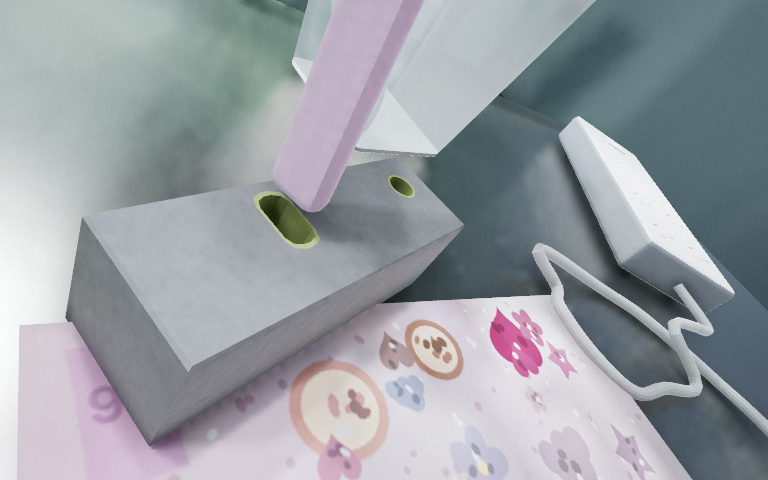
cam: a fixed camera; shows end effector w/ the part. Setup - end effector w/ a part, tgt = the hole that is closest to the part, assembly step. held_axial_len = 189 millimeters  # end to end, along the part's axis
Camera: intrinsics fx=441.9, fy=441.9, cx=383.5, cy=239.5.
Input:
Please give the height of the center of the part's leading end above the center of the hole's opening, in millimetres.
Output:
4.9 mm
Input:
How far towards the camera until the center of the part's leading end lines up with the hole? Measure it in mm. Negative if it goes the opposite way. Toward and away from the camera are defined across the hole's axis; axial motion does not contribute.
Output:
2.7
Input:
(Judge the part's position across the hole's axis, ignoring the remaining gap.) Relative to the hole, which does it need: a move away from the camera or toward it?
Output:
toward
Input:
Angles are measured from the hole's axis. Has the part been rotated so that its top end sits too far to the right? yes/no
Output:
no
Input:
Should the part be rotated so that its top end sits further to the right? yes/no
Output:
yes
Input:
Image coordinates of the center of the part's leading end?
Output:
(296, 197)
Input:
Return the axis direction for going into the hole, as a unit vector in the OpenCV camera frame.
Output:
[-0.50, 0.65, 0.57]
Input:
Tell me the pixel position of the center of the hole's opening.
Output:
(287, 218)
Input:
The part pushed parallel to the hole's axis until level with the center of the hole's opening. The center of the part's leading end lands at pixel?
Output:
(288, 211)
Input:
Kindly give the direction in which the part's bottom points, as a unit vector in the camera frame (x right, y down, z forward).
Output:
[-0.43, 0.74, 0.51]
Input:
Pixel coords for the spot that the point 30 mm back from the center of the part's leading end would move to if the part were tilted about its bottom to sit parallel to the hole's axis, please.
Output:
(356, 89)
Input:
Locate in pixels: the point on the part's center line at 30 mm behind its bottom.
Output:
(345, 77)
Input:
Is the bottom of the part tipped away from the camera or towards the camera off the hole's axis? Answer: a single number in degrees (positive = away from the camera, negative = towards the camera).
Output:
-5
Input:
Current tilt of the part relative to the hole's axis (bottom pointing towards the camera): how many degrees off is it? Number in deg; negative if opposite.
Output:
5
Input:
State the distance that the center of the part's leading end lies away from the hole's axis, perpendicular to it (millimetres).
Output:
2.8 mm
